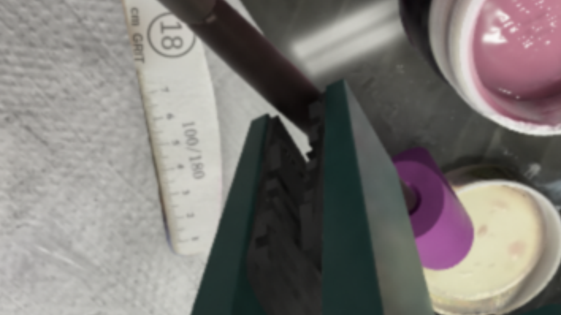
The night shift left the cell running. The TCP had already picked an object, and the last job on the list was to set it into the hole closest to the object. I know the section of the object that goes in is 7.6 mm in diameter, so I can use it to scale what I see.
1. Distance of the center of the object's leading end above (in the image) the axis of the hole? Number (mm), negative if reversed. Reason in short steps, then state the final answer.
Leading end at (407, 202), hole at (404, 199)
Gap along the axis ≈ 1.5 mm
Pushed straight in, it lands at (408, 203)
Its miss has a component of 4.7 px toward the bottom of the picture
Scale that way ≈ 3.49 px/mm
Offset = 4.7 / 3.49 = 1.3 mm
=> -1.3
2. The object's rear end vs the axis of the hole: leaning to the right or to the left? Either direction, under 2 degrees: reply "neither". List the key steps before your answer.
Leading end at (407, 202)
50 mm back along its center line: (338, 137)
If it were straight, that would be at (340, 135)
The difference has a component of 1.6 px to the left
At about 4.27 px/mm, that's 1.6 / 4.27 = 0.4 mm
Its rear end leans asin(0.4 / 50) = 0° that way
=> neither
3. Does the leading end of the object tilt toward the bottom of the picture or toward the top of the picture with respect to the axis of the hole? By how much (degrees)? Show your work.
Leading end at (407, 202)
50 mm back along its center line: (338, 137)
If it were straight, that would be at (340, 135)
The difference has a component of 1.7 px toward the bottom of the picture
At about 4.18 px/mm, that's 1.7 / 4.18 = 0.4 mm
Its rear end leans asin(0.4 / 50) = 0° that way
=> 0 degrees
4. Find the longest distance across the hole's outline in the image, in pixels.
36
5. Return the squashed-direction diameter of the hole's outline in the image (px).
34
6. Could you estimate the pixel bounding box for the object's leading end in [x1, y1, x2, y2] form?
[396, 191, 417, 213]
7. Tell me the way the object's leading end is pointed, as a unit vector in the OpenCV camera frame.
[0.43, 0.48, 0.77]
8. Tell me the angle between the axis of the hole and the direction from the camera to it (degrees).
24
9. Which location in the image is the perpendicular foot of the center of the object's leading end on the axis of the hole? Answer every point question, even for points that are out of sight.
(402, 197)
